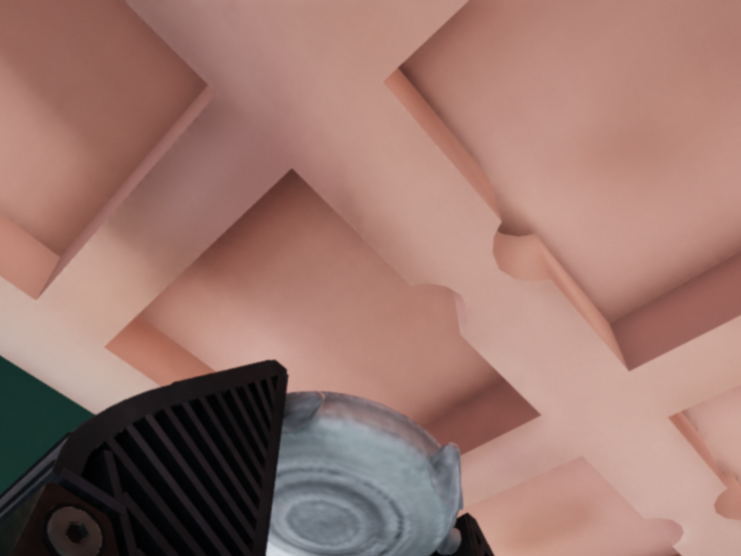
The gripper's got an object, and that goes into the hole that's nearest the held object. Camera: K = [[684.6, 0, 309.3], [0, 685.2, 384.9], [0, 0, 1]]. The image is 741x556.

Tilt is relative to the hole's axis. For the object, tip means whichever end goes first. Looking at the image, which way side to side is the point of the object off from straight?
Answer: Right
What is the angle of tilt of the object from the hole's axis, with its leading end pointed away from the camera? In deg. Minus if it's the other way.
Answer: 1
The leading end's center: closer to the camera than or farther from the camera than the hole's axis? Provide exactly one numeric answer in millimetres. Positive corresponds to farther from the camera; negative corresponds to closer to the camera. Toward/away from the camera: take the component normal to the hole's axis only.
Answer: -13
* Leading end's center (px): [331, 473]
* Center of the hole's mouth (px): [325, 378]
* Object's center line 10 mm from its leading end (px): [323, 521]
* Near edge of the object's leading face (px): [337, 385]
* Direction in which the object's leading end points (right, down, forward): [0.16, -0.68, 0.72]
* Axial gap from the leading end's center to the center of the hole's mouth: 37 mm
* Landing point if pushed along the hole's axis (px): [337, 334]
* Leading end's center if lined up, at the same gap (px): [317, 517]
